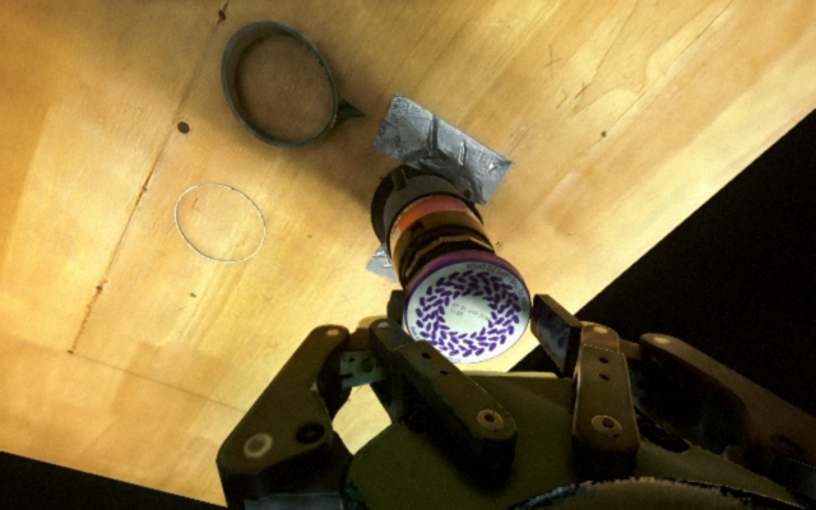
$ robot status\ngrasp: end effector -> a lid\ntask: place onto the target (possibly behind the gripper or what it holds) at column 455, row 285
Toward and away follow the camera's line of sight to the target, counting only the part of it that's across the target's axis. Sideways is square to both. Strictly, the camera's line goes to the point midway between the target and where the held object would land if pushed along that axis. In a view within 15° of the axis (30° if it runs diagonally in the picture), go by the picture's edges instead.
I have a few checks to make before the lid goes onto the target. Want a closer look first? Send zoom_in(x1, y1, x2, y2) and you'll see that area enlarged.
zoom_in(340, 200, 540, 400)
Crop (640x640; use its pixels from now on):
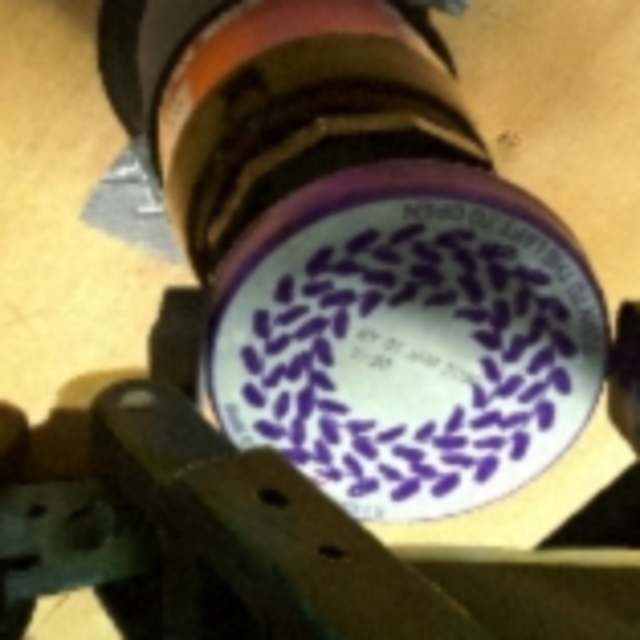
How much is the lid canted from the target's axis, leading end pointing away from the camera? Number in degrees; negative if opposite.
4
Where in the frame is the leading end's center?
[398, 339]
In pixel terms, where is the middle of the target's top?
[368, 274]
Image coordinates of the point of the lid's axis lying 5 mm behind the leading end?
[403, 356]
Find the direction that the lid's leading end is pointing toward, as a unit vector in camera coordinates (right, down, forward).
[0.01, -0.41, 0.91]
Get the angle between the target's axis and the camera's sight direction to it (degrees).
35 deg
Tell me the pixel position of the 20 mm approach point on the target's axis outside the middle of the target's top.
[396, 337]
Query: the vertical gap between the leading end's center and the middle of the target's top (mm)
20.0 mm
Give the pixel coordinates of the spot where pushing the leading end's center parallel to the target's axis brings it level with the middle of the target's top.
[370, 276]
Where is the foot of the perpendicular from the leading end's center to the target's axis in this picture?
[396, 337]
